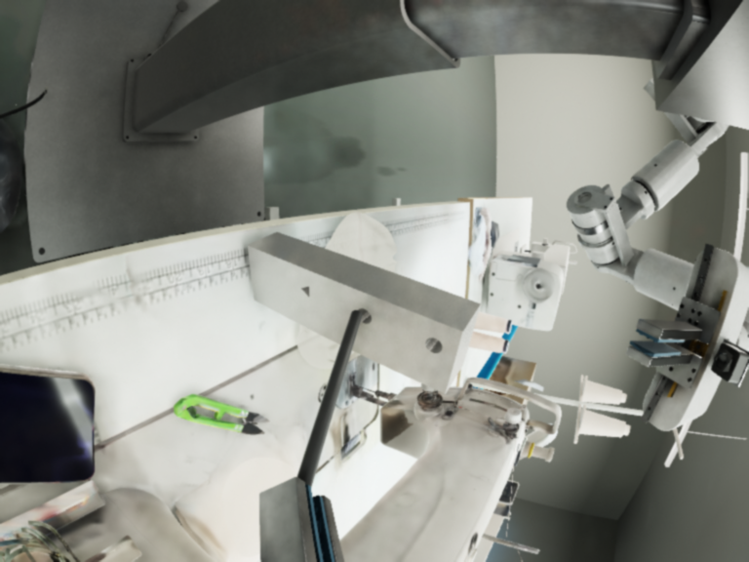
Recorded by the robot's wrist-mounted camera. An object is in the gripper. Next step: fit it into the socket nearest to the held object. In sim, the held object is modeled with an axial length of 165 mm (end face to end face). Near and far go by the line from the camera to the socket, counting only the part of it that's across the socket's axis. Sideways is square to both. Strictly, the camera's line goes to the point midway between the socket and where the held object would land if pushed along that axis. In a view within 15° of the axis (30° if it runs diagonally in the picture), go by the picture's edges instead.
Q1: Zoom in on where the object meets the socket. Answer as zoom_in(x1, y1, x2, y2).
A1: zoom_in(300, 280, 400, 380)
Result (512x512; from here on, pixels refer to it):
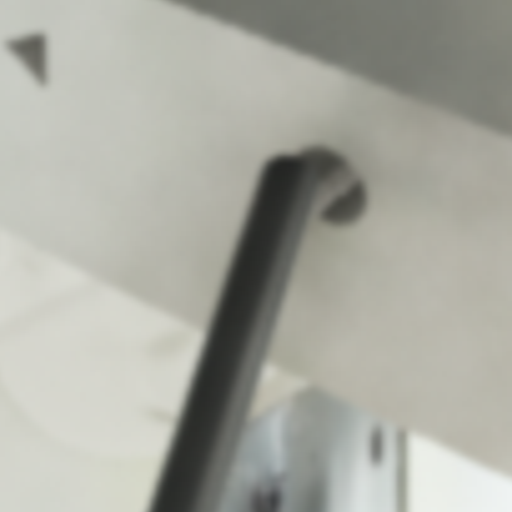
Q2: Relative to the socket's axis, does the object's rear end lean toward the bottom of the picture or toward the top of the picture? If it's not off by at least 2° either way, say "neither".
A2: Down
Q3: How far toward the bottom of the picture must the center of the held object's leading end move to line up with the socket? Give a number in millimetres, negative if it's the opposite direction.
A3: 3.8
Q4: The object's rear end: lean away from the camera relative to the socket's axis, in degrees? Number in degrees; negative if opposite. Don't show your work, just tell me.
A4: -10
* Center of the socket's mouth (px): [328, 186]
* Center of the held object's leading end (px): [290, 177]
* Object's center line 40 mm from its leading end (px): [213, 418]
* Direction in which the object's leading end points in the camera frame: [0.16, -0.56, 0.81]
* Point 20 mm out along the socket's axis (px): [232, 268]
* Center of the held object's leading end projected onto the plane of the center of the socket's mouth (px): [300, 168]
